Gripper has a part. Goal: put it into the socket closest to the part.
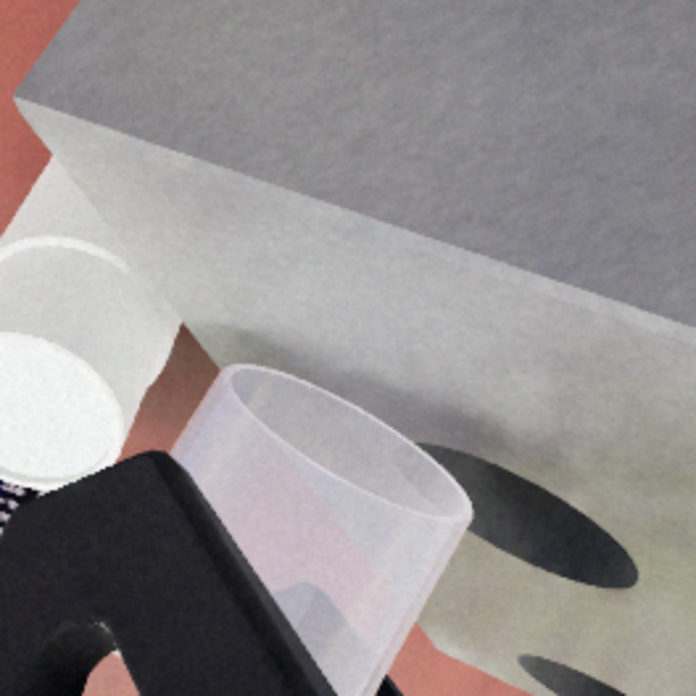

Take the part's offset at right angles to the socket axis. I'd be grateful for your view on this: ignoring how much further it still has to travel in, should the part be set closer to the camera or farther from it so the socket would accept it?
farther

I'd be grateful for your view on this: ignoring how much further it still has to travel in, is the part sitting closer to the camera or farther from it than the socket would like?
closer

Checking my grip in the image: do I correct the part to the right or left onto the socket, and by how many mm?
Right, 16.4 mm

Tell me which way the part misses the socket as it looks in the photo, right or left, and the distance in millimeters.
Left, 16.4 millimeters

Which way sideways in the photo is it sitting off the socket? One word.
left
